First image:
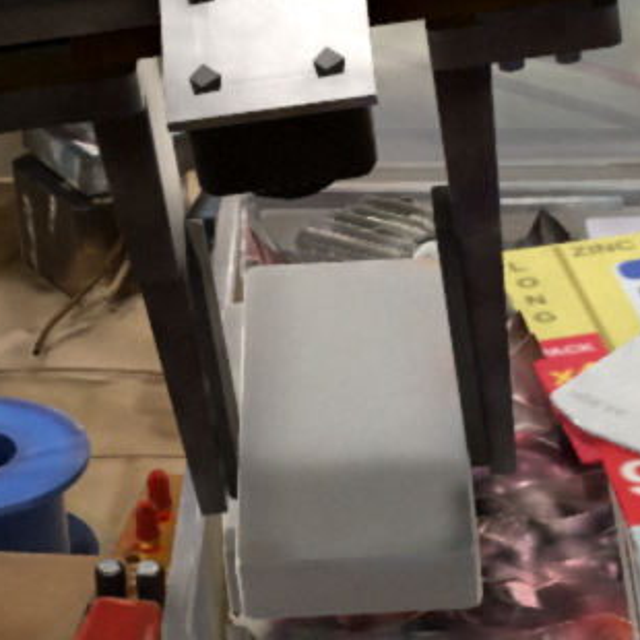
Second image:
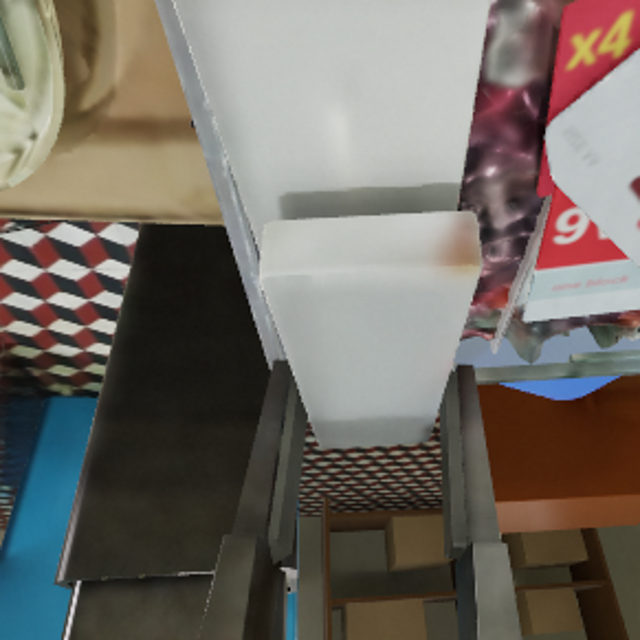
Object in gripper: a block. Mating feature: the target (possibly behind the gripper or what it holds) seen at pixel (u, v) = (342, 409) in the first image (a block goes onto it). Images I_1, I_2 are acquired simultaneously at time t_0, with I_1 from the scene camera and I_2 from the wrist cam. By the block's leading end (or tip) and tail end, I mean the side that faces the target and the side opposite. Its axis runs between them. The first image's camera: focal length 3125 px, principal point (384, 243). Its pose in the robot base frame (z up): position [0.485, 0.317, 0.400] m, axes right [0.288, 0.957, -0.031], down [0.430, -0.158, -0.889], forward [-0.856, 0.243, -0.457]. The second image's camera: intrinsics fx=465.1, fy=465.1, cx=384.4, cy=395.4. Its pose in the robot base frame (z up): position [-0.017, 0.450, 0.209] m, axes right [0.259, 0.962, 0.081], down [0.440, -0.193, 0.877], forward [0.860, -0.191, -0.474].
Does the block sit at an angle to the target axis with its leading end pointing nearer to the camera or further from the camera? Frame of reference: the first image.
further

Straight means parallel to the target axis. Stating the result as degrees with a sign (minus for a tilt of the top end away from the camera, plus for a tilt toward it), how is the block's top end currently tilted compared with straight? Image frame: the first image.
+4°

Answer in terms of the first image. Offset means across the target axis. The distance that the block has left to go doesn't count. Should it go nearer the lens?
No

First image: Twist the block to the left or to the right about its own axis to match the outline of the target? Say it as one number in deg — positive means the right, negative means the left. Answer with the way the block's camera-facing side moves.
1

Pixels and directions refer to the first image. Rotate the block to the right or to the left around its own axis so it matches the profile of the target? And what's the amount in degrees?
1° right

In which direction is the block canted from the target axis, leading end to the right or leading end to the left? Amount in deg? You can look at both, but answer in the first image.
0°
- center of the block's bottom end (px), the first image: (357, 451)
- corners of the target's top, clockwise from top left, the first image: (219, 297), (451, 286), (483, 539), (216, 552)
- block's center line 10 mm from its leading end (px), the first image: (355, 398)
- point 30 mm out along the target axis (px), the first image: (335, 250)
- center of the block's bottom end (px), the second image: (373, 349)
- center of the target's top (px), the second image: (354, 222)
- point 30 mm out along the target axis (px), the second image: (363, 349)
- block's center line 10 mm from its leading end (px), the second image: (375, 386)
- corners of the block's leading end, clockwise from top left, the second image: (259, 220), (479, 210), (428, 412), (319, 419)
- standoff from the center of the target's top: 10 mm
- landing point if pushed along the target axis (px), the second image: (370, 317)
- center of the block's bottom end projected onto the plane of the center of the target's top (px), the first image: (360, 503)

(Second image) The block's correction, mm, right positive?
-2 mm

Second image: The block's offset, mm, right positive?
2 mm
